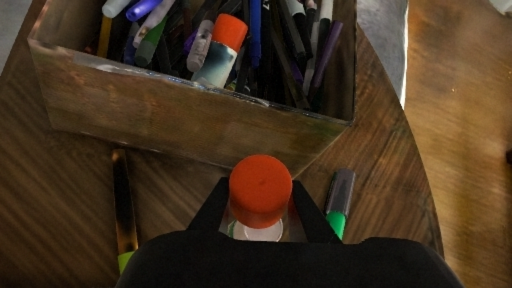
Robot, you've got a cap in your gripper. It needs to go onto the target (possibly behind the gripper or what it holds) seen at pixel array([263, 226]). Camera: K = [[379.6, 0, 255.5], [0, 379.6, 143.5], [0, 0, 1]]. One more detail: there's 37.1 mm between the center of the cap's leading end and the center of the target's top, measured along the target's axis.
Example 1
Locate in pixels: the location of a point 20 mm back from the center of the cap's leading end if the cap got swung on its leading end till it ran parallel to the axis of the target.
(273, 187)

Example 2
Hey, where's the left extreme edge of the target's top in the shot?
(243, 224)

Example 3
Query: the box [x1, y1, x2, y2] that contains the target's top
[243, 205, 283, 247]

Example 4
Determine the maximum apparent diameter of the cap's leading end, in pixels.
57 px

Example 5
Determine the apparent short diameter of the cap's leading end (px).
54 px

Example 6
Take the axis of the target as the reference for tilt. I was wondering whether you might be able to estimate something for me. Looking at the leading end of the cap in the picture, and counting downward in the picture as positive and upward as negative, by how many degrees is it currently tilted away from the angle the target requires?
+2°

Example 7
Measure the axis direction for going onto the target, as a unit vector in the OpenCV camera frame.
[-0.30, 0.40, 0.86]

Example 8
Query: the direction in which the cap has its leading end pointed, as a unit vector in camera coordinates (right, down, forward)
[-0.05, 0.46, 0.89]

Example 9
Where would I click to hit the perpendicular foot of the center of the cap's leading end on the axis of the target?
(289, 208)

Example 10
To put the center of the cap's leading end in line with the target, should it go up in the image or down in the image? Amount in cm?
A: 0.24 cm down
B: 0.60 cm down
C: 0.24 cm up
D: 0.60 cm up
A

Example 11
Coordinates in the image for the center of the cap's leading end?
(258, 200)

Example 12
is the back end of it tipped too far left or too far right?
left

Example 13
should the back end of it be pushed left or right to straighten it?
right

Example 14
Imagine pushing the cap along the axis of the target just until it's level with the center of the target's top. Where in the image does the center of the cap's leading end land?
(236, 219)
